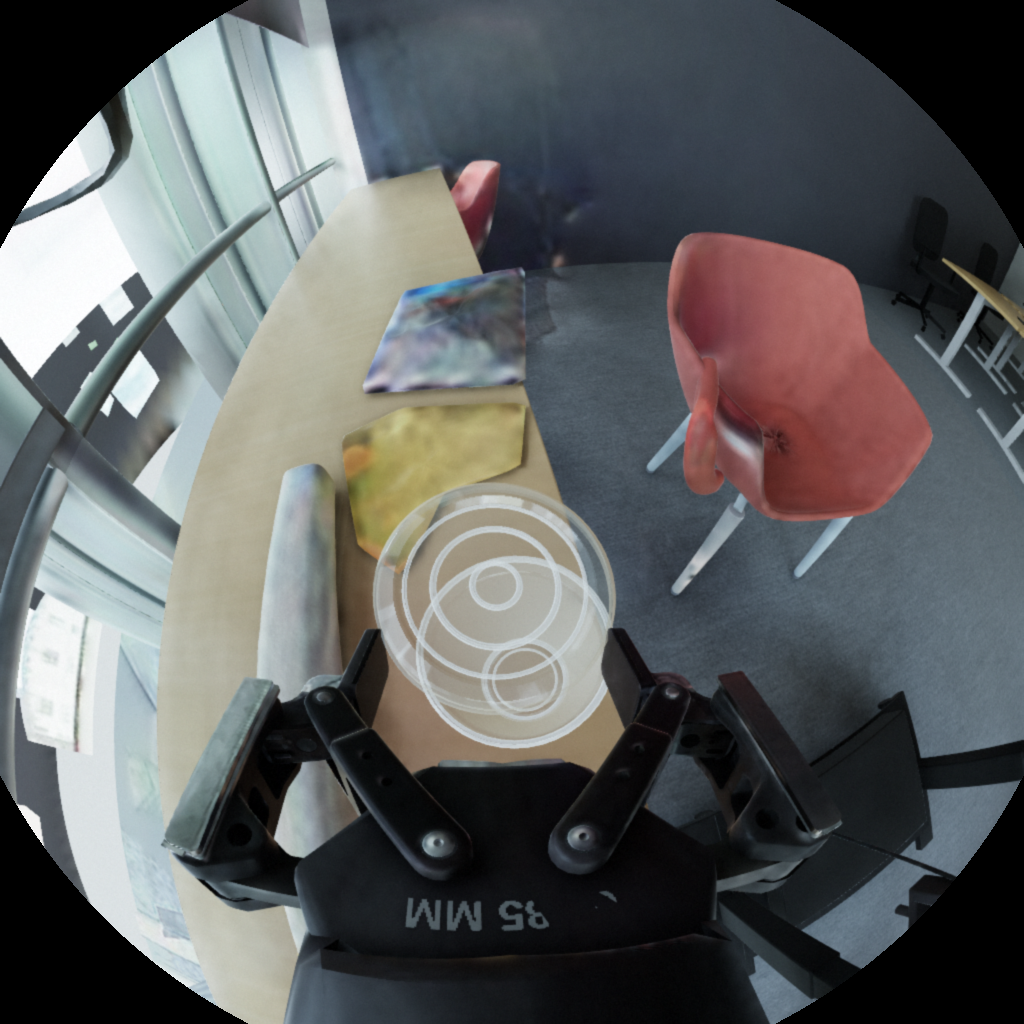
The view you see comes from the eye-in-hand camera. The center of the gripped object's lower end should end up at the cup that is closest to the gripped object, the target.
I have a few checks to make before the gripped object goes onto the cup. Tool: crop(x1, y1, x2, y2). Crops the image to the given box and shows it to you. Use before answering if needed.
crop(310, 340, 800, 830)
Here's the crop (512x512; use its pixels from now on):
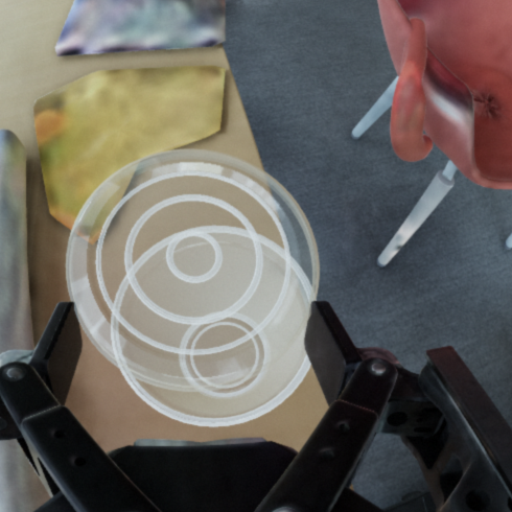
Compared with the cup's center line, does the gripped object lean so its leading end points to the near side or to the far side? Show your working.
Leading end at [193, 263]
10 mm back along its center line: [194, 254]
If it were straight, that would be at [190, 253]
The difference has a component of 1.8 px to the near side
At about 2.58 px/mm, that's 1.8 / 2.58 = 0.7 mm
Its upper end leans asin(0.7 / 10) = 4° that way, so its leading end points to the far side
Final answer: Far side
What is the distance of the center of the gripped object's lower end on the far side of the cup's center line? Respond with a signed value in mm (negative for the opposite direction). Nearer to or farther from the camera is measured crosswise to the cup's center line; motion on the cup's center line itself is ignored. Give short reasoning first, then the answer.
Leading end at [193, 263], cup at [212, 320]
Gap along the axis ≈ 30.6 mm
Pushed straight on, it lands at [201, 285]
Its miss has a component of 36.8 px to the far side
Scale that way ≈ 2.17 px/mm
Offset = 36.8 / 2.17 = 17.0 mm
Final answer: 17.0
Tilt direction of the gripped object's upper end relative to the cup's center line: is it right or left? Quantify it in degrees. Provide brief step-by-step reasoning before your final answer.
Leading end at [193, 263]
10 mm back along its center line: [194, 254]
If it were straight, that would be at [190, 253]
The difference has a component of 4.2 px right
At about 2.79 px/mm, that's 4.2 / 2.79 = 1.5 mm
Its upper end leans asin(1.5 / 10) = 9° that way, so its leading end points left
Final answer: Right, 9°
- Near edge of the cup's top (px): [250, 420]
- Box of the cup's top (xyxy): [110, 225, 318, 426]
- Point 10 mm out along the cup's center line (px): [210, 315]
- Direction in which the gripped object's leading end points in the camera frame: [-0.09, 0.50, 0.86]
